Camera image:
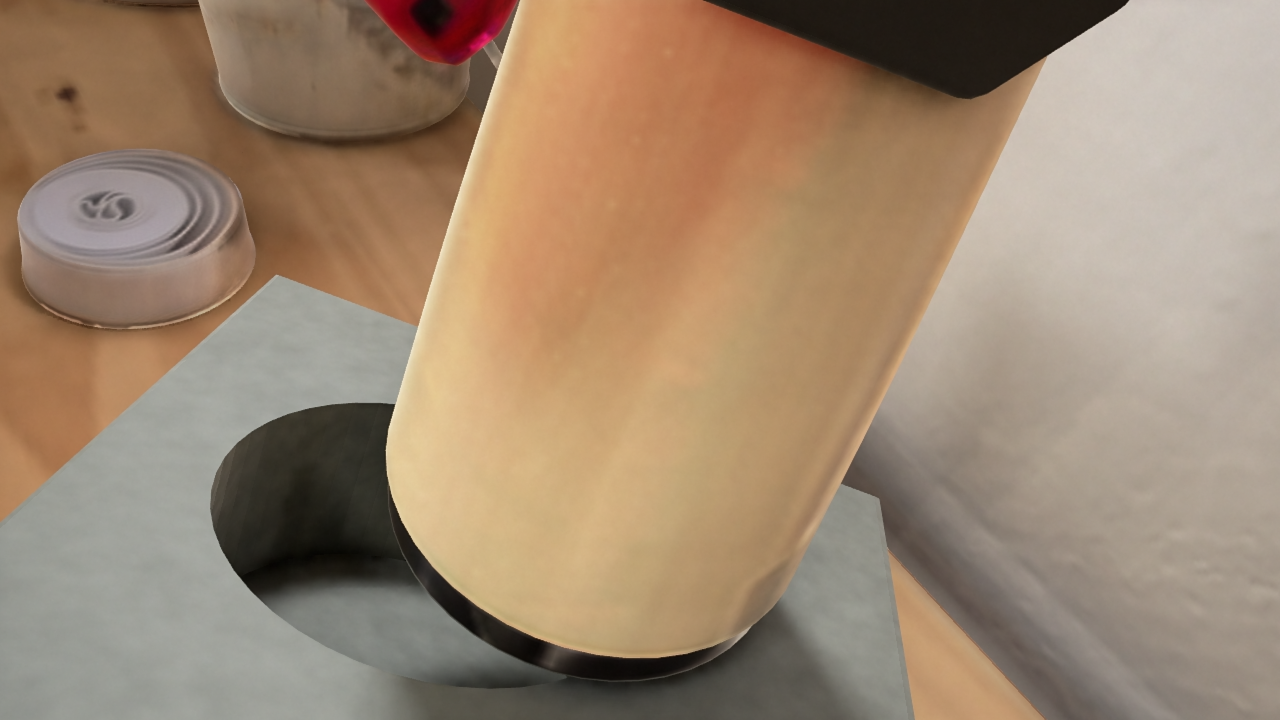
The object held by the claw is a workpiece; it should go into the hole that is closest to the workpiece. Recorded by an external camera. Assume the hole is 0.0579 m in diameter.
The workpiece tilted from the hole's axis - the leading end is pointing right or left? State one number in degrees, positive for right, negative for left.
1
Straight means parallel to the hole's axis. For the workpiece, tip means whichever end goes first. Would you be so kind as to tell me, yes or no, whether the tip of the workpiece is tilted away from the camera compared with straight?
Yes
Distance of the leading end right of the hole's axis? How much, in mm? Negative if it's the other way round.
17.3
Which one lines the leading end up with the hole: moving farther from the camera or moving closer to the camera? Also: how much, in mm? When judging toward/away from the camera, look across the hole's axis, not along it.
closer, 2.6 mm
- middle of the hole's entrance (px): (440, 525)
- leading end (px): (589, 504)
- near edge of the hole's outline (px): (373, 667)
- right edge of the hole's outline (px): (647, 600)
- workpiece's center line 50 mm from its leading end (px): (709, 201)
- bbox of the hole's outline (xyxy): [211, 402, 647, 687]
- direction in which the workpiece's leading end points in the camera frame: [-0.28, 0.71, 0.65]
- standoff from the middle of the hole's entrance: 9.2 mm
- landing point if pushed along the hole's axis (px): (567, 559)
